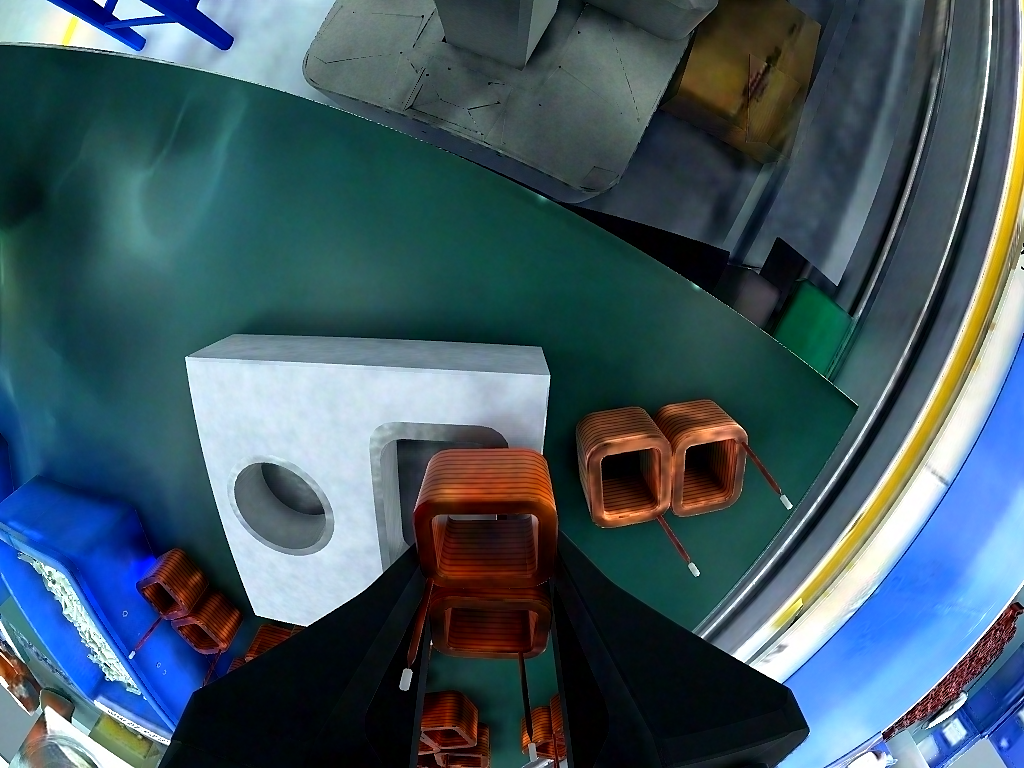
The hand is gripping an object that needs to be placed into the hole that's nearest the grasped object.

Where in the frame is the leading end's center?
(490, 534)

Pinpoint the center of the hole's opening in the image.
(440, 527)

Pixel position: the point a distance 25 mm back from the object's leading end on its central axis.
(488, 602)

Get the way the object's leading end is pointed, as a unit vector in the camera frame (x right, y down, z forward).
[-0.02, -0.33, 0.94]

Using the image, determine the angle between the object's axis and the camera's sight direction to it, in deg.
39

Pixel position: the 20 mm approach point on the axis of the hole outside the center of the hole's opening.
(431, 575)

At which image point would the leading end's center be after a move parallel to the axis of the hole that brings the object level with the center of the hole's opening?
(491, 522)

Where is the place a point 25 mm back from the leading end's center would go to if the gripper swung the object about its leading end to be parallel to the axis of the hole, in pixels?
(488, 602)

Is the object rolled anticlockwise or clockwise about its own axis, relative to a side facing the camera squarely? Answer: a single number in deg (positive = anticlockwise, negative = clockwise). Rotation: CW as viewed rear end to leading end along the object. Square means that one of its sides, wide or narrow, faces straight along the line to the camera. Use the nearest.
3

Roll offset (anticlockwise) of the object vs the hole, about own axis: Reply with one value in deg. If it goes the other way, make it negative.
3

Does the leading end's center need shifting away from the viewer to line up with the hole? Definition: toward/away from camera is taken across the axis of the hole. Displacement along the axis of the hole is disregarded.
Yes

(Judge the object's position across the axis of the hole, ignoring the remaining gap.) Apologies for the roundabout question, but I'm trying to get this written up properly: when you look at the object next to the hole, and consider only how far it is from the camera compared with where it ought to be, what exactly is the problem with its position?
It's too close to the camera

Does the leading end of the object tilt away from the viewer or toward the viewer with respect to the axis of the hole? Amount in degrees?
0°
